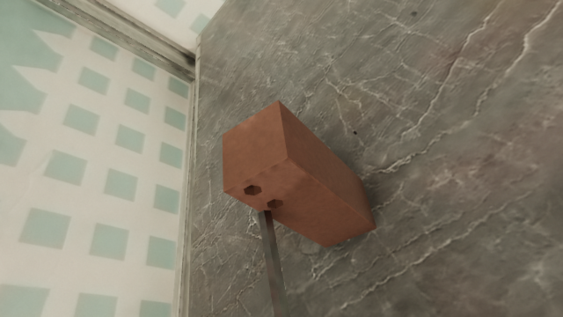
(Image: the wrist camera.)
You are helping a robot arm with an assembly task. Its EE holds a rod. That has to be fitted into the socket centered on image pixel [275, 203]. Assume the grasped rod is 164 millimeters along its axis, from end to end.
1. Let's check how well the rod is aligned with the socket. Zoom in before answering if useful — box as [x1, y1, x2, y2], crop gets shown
[200, 180, 320, 300]
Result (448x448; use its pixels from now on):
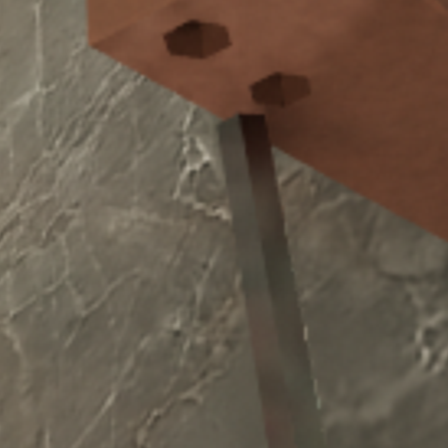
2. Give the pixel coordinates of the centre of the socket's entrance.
(280, 89)
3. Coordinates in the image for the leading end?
(242, 126)
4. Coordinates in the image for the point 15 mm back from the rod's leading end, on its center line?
(268, 276)
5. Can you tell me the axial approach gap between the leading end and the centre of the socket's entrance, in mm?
2.2 mm
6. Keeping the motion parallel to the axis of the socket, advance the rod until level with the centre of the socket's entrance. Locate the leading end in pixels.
(240, 105)
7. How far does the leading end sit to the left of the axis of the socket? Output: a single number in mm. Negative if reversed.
+3.9
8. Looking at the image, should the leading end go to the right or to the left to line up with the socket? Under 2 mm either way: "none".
Right
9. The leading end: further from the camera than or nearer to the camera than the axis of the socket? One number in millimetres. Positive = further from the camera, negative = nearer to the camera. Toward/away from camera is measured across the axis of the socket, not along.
+2.1
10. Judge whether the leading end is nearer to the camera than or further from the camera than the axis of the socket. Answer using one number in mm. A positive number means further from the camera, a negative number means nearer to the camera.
+2.1
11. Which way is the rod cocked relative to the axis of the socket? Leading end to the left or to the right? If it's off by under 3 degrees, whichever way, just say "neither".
Left
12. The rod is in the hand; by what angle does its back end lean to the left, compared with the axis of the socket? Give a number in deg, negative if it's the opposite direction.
-4
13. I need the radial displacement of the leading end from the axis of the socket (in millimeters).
4.4 mm
